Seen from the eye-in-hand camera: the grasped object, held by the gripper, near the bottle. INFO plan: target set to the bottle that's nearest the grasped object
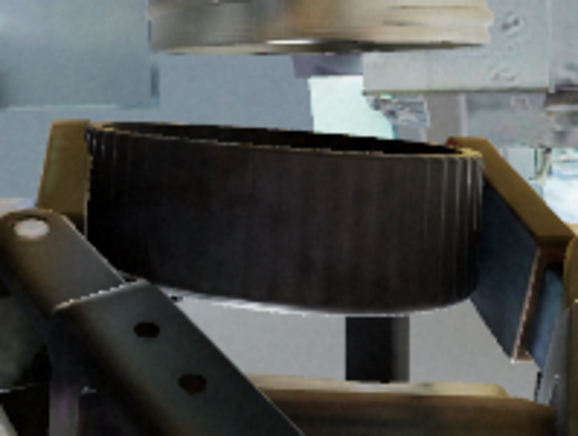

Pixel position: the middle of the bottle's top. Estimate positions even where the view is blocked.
(313, 49)
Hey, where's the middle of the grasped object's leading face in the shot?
(276, 135)
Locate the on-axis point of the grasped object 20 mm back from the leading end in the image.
(270, 250)
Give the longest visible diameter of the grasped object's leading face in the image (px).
399
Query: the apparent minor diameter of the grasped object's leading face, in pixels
21
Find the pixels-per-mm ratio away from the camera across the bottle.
0.2
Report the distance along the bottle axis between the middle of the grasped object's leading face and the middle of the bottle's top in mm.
15 mm
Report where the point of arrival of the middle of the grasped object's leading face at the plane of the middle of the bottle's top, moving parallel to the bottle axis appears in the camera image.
(274, 50)
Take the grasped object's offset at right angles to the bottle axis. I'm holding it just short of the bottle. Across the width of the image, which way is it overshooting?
To the left.
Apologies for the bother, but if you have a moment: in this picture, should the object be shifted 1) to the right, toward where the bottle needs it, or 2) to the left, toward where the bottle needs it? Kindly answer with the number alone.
1
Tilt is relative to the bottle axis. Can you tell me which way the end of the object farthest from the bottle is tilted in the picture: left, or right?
Left
